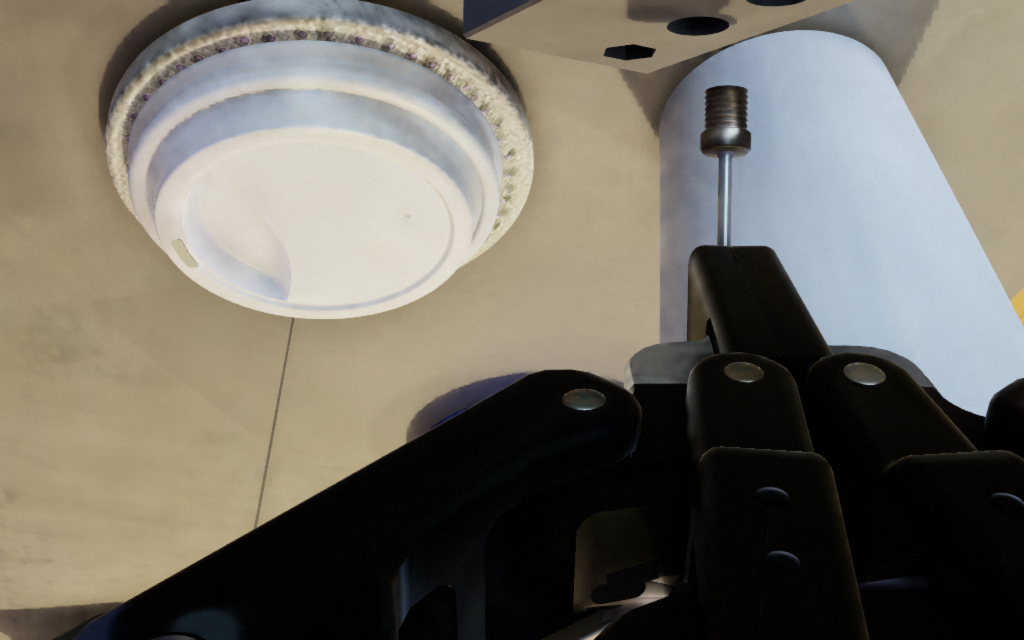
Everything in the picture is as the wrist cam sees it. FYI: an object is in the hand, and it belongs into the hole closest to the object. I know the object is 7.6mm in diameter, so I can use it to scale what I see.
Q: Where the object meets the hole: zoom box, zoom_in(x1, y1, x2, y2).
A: zoom_in(470, 0, 850, 380)
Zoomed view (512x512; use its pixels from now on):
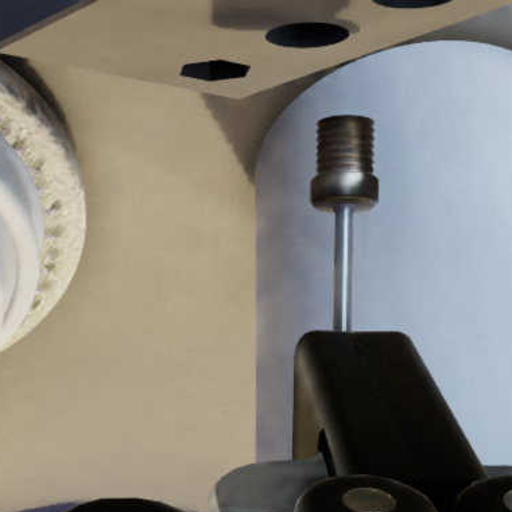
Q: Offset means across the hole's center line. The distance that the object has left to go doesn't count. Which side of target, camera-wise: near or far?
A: Near.
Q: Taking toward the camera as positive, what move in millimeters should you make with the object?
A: -1.5 mm
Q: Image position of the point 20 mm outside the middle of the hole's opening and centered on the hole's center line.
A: [306, 207]
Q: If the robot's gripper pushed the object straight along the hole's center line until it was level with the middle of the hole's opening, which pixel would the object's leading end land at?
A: [346, 29]
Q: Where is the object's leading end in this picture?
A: [345, 123]
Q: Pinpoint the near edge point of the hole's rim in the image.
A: [306, 22]
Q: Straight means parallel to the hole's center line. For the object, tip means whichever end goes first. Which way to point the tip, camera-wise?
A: Toward the camera.
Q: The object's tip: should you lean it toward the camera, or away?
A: toward
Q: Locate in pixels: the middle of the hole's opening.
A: [307, 35]
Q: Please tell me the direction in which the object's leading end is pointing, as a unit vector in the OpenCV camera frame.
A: [0.04, -0.99, 0.11]
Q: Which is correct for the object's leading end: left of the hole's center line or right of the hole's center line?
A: right
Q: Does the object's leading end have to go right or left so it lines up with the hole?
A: left
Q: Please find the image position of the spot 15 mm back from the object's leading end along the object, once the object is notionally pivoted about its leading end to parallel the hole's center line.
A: [344, 255]
